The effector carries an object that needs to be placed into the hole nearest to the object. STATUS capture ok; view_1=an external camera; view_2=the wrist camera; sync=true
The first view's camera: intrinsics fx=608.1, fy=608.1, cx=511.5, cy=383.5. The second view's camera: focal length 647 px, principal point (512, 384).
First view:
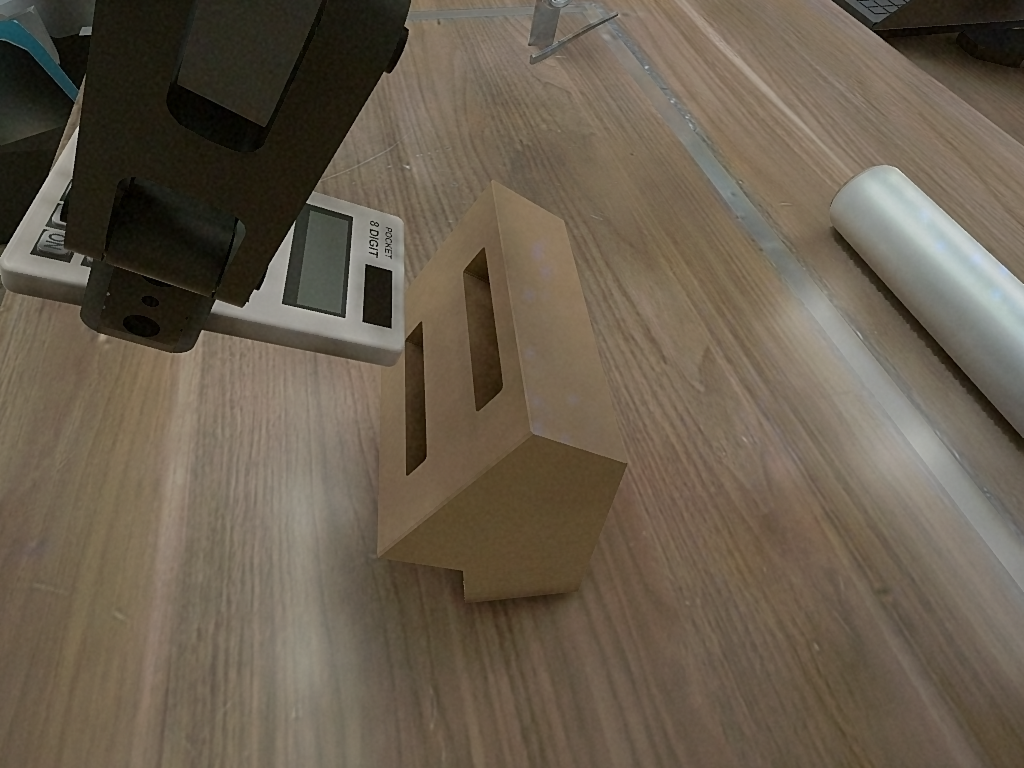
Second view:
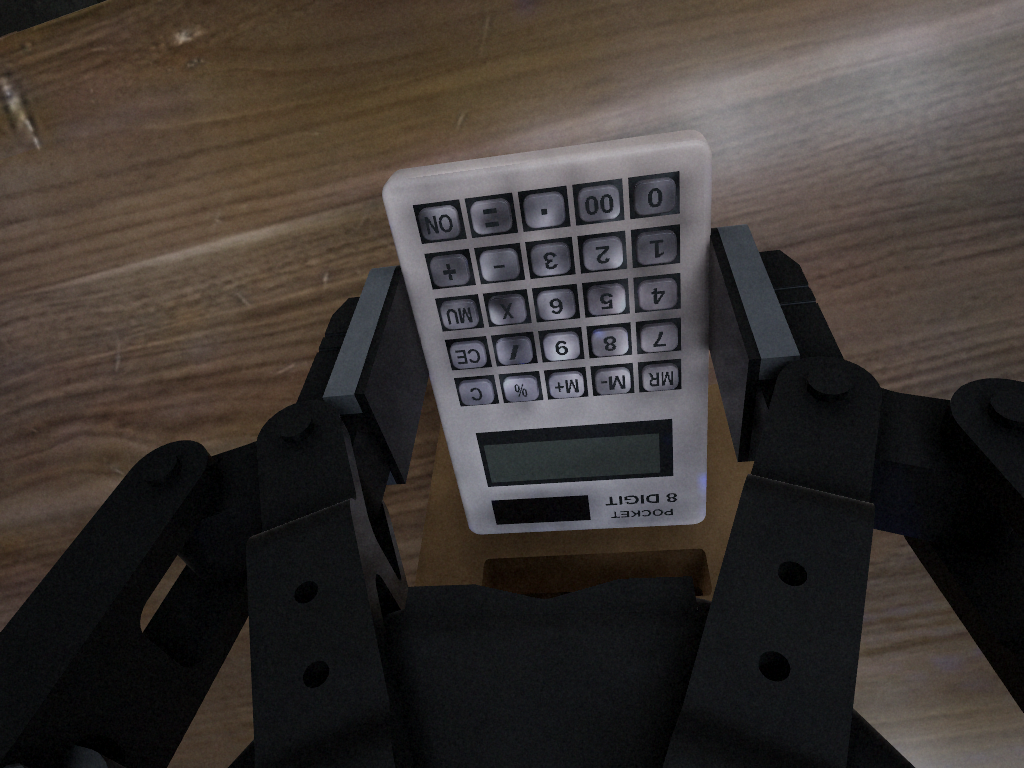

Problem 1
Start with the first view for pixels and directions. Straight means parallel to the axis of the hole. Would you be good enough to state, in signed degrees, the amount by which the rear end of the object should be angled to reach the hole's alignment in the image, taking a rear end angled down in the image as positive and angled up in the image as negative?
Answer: -8°
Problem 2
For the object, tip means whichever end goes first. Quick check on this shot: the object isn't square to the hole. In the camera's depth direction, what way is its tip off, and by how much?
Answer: Toward the camera, 7°
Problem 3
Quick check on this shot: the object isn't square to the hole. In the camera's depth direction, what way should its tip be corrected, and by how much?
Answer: Away from the camera, 7°
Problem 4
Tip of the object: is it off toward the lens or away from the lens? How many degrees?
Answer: Toward the lens, 7°
